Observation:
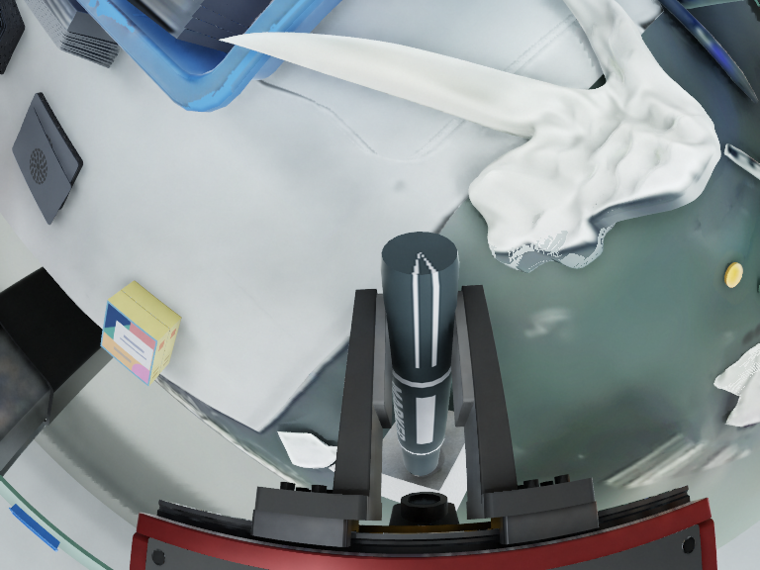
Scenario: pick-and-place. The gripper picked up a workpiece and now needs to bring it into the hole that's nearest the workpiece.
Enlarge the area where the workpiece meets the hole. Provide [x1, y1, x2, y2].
[330, 380, 490, 540]
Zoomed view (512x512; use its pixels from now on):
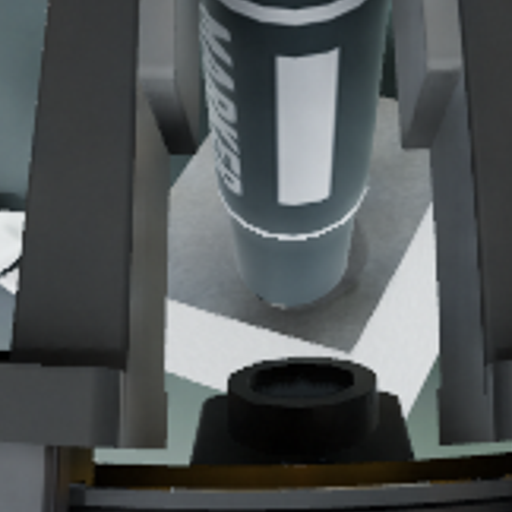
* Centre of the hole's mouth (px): (305, 256)
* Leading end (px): (291, 254)
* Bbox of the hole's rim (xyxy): [244, 207, 368, 308]
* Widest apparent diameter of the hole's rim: 129 px
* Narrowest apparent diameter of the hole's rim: 95 px
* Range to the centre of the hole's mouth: 22.4 cm
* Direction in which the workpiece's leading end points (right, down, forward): [0.09, 0.77, 0.64]
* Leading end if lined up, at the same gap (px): (293, 228)
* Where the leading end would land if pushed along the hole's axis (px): (304, 282)
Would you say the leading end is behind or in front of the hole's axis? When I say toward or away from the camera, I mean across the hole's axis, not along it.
In front
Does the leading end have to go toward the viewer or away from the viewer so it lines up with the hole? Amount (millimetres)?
Away, 5.7 mm
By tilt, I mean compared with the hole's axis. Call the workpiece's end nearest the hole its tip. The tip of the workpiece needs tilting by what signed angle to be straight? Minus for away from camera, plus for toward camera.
+18.9°
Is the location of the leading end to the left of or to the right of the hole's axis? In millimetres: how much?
Left, 2.2 mm
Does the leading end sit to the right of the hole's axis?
No
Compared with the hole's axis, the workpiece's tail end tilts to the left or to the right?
Right
